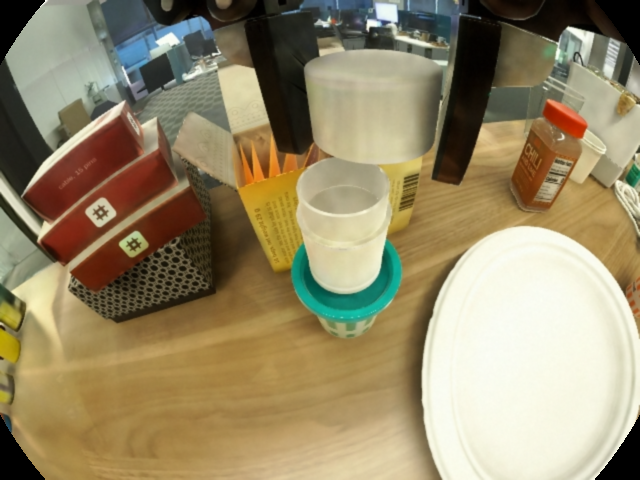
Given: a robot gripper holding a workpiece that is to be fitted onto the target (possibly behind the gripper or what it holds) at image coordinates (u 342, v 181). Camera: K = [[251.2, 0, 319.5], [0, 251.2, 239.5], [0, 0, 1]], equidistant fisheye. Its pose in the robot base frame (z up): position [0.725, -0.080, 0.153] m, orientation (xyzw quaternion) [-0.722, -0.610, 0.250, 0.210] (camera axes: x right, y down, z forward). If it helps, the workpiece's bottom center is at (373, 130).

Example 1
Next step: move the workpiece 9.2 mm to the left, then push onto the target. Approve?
Yes. It's already straight, so go ahead.
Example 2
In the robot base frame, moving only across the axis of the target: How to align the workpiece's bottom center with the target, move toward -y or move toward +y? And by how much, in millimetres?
-y, 9.0 mm
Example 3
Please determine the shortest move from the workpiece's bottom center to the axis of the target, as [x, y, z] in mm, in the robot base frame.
[-2.1, -9.0, 0.0]
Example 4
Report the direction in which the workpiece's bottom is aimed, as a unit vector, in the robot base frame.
[0.00, 0.01, -1.00]
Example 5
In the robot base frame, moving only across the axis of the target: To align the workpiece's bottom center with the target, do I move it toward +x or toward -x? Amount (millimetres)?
-x, 2.1 mm
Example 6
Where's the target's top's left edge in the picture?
(296, 182)
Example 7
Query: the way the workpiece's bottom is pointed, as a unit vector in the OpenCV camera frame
[0.12, 0.61, 0.78]
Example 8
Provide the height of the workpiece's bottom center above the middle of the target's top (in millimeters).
18.0 mm
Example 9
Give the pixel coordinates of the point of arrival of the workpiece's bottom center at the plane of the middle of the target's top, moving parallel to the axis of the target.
(372, 181)
